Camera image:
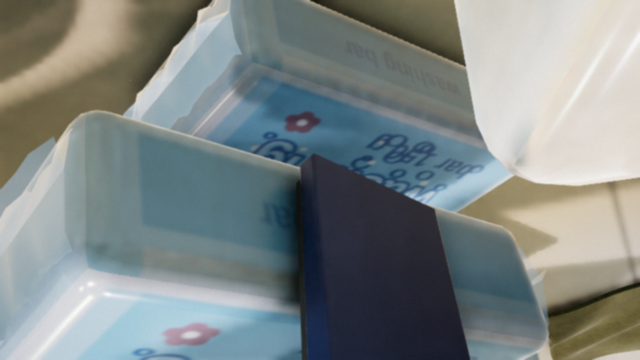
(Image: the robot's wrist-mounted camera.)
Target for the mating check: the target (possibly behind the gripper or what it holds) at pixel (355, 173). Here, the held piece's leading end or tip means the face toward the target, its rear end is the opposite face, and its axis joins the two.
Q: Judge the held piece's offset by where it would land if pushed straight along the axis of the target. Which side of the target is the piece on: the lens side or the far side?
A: the lens side
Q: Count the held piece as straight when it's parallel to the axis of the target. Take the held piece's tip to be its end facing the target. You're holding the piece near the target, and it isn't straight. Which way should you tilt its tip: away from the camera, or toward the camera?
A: toward
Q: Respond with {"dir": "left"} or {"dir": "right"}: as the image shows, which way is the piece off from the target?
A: {"dir": "left"}
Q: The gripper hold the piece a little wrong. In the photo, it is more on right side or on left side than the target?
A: Left side
